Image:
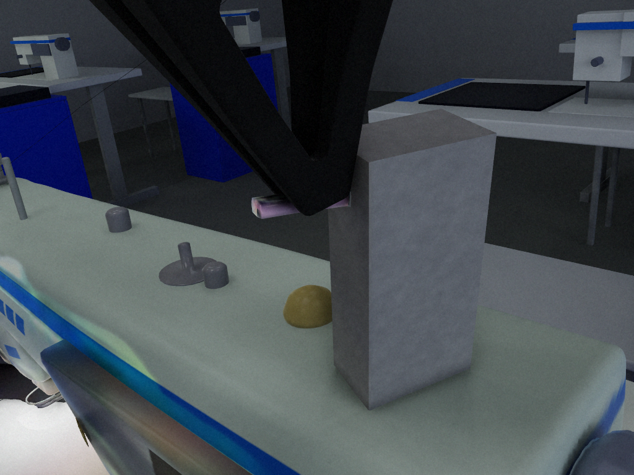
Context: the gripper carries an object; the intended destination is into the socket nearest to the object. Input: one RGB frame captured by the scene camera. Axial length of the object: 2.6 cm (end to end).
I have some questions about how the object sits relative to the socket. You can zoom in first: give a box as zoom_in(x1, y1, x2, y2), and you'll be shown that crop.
zoom_in(220, 120, 370, 270)
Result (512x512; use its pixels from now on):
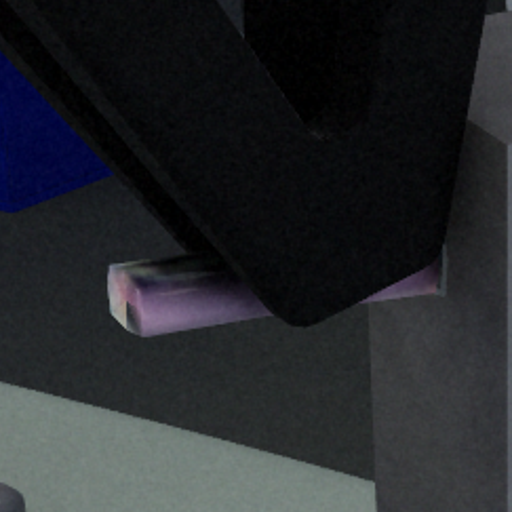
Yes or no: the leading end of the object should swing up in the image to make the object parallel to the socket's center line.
yes
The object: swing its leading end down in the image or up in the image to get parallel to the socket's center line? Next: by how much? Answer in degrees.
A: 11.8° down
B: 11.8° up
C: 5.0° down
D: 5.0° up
D
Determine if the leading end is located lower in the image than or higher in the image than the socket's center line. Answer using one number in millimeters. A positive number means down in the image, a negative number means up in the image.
1.6
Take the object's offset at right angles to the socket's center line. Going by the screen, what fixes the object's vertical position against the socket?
Bring it higher
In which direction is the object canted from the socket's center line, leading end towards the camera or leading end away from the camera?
away
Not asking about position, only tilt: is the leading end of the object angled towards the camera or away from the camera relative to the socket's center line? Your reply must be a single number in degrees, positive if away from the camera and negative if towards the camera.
2.9
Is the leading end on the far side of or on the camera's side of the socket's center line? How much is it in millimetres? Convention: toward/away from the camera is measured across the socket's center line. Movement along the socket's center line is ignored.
2.9 mm to the camera's side
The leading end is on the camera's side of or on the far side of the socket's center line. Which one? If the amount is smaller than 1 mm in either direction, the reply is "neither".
camera's side
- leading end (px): (421, 258)
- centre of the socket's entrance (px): (413, 240)
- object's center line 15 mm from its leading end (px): (254, 282)
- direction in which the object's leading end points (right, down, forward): [0.90, -0.16, 0.40]
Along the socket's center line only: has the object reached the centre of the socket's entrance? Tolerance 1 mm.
yes
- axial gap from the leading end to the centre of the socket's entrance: 0.9 mm
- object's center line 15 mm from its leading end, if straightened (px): (254, 299)
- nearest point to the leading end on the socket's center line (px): (403, 242)
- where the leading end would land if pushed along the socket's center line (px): (431, 255)
